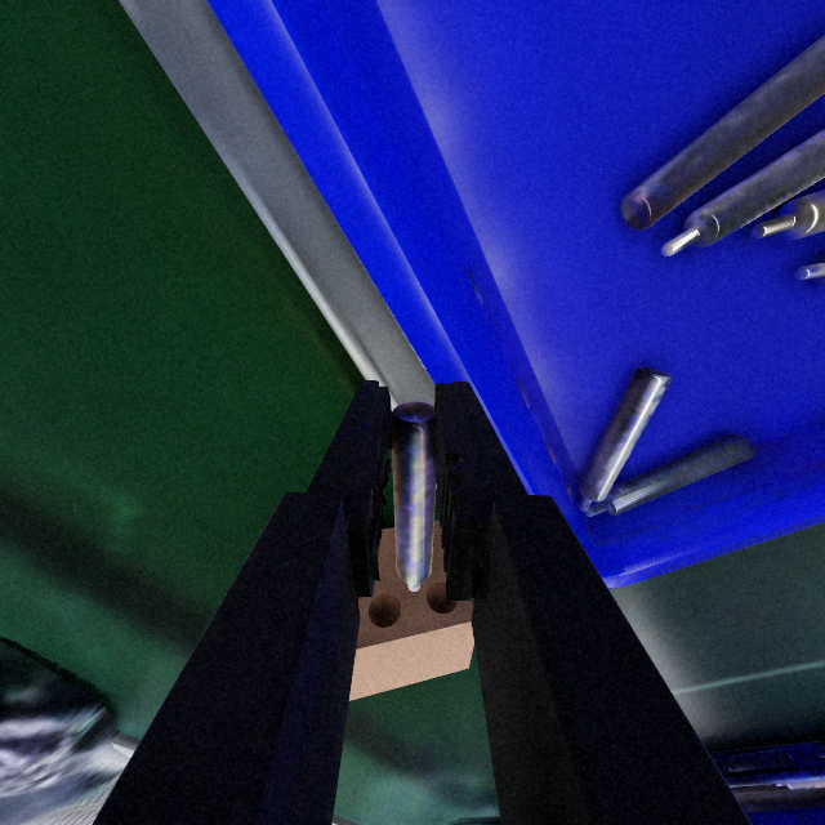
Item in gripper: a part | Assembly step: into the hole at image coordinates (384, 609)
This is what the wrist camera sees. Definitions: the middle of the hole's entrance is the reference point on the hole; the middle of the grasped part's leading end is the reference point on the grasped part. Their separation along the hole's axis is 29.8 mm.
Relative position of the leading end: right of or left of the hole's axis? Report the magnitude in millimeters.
10 mm right

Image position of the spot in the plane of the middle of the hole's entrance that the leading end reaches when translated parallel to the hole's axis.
[412, 636]

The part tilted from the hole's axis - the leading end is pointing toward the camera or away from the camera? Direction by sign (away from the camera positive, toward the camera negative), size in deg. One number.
1

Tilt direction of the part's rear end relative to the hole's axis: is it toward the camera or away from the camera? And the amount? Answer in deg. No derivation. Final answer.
1 degree toward

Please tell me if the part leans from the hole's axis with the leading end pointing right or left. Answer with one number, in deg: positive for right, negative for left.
1

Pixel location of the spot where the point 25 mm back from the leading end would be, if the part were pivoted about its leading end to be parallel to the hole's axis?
[415, 534]

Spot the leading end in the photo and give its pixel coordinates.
[413, 587]

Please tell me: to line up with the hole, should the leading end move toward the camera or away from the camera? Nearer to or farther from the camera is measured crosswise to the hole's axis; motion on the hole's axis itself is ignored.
Away

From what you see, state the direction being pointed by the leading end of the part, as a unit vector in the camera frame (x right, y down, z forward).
[0.00, 0.87, 0.49]

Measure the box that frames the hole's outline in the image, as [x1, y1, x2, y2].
[368, 593, 401, 627]
